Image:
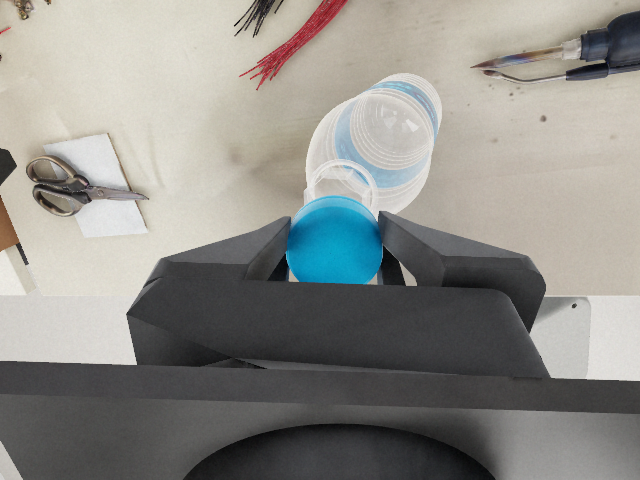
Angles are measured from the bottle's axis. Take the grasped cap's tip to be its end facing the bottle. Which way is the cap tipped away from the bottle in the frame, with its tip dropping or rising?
dropping

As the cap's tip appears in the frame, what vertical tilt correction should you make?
Tip tilted up

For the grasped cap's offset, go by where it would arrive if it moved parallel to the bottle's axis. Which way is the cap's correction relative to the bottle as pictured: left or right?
Left

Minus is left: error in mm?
6.0 mm

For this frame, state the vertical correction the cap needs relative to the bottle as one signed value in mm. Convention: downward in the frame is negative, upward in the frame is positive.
+3.6 mm

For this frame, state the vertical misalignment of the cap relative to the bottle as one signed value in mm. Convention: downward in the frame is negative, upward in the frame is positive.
-3.6 mm

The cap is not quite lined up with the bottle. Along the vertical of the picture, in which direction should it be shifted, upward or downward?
Upward

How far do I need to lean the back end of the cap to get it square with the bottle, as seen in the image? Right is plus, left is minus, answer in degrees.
-14.7°
